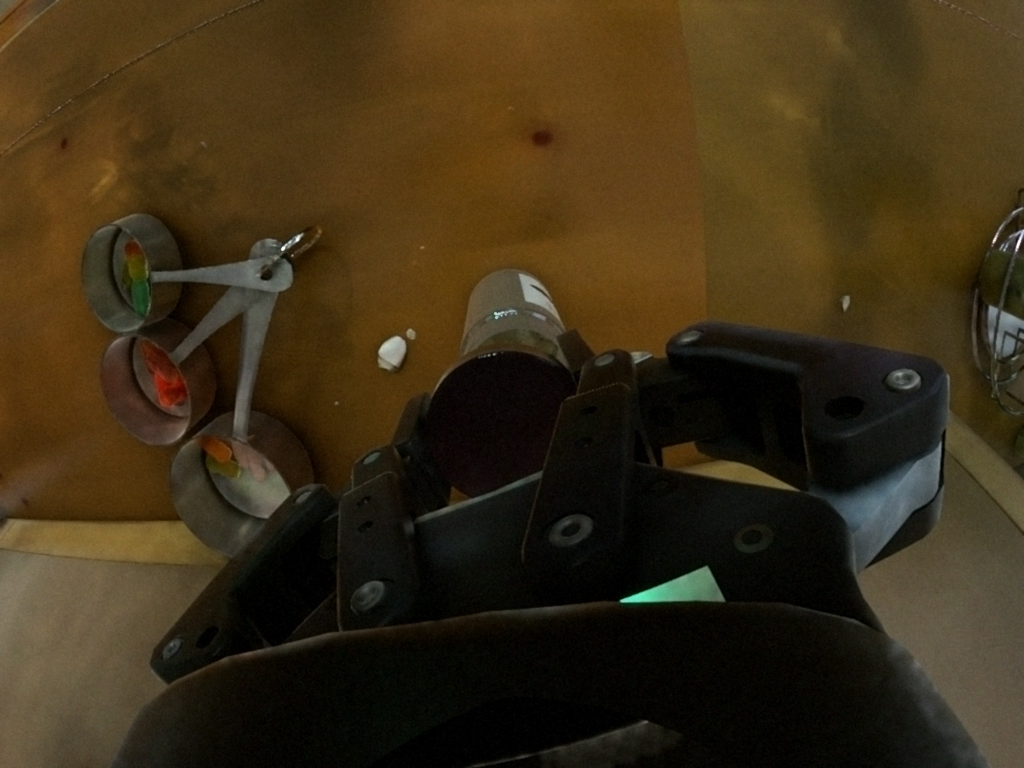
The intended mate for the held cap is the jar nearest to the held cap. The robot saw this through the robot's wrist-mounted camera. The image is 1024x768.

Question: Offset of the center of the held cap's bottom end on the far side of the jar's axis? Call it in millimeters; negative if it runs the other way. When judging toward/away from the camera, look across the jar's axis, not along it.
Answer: -0.5

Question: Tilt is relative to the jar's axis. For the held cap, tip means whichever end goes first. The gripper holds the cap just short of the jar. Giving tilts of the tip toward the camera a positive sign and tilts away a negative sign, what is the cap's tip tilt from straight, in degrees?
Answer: -9°

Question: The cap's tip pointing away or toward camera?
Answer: away
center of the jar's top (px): (517, 377)
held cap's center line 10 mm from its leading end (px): (507, 431)
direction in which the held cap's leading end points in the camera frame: [-0.01, -0.27, 0.96]
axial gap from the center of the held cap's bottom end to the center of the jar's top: 29.9 mm
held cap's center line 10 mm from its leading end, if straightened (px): (509, 436)
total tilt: 9 degrees
